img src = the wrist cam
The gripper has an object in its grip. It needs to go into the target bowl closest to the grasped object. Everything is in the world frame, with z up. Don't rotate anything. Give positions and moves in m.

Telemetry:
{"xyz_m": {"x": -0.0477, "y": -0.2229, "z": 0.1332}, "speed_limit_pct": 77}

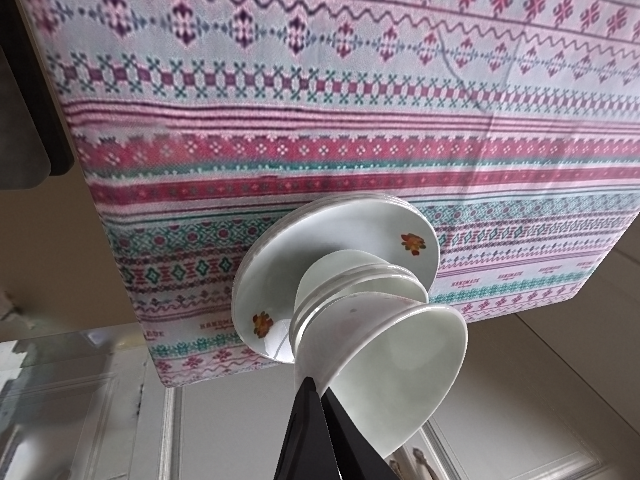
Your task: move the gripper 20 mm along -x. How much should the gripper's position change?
{"x": -0.0200, "y": 0.0000, "z": 0.0000}
